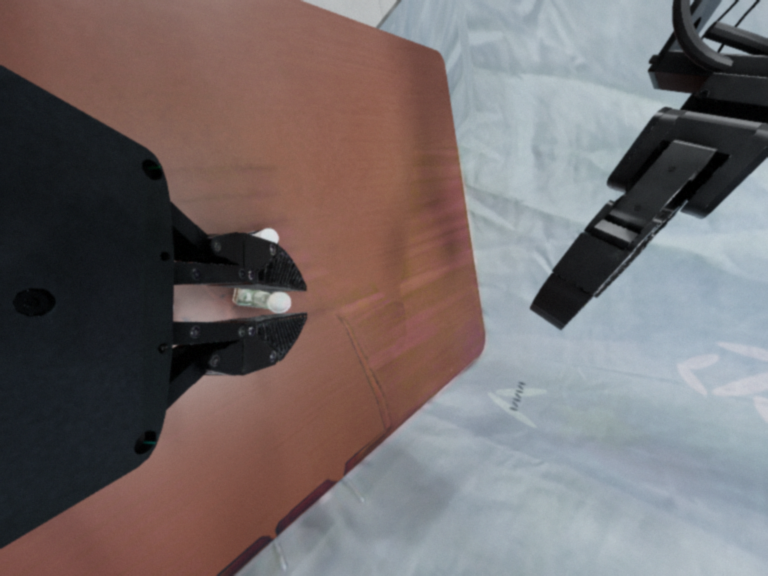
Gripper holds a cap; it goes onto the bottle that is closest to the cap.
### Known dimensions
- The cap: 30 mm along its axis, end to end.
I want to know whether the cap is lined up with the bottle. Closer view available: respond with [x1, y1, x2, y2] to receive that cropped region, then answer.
[230, 240, 330, 340]
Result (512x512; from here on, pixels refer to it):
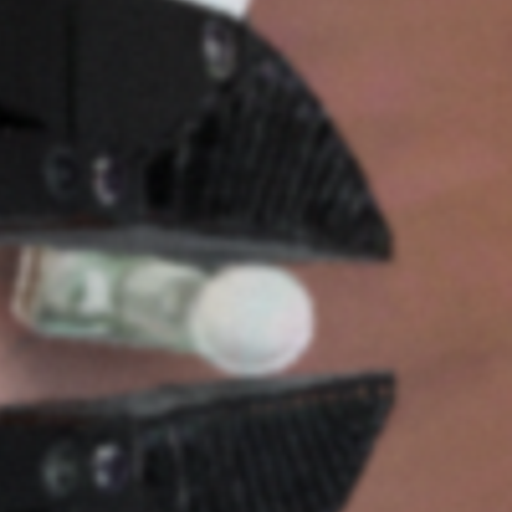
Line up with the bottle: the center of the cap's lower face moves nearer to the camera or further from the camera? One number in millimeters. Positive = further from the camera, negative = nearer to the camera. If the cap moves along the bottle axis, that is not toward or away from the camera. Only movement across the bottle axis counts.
0
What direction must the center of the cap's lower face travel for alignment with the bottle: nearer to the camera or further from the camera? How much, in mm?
0 mm
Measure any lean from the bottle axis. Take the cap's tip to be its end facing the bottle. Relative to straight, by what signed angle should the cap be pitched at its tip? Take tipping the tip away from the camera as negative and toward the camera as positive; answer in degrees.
+15°
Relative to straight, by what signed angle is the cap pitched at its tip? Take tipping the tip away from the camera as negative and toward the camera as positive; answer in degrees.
-15°
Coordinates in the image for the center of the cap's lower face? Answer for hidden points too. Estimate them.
x=244, y=319
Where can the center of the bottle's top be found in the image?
x=191, y=305
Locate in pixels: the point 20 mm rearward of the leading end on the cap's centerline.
x=249, y=319
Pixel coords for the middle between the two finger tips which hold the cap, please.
x=313, y=318
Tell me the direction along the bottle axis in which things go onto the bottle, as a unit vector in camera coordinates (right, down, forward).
[-0.63, -0.04, 0.78]
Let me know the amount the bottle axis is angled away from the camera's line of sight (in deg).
15
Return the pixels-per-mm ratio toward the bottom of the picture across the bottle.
5.8
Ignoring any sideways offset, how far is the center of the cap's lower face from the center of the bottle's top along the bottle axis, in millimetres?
Hard to tell at this size: probably 21 to 47 mm. A closer look would settle it.
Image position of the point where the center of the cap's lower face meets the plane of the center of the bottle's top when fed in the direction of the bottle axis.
x=193, y=305
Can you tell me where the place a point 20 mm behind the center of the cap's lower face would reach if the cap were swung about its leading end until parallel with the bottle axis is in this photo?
x=285, y=331
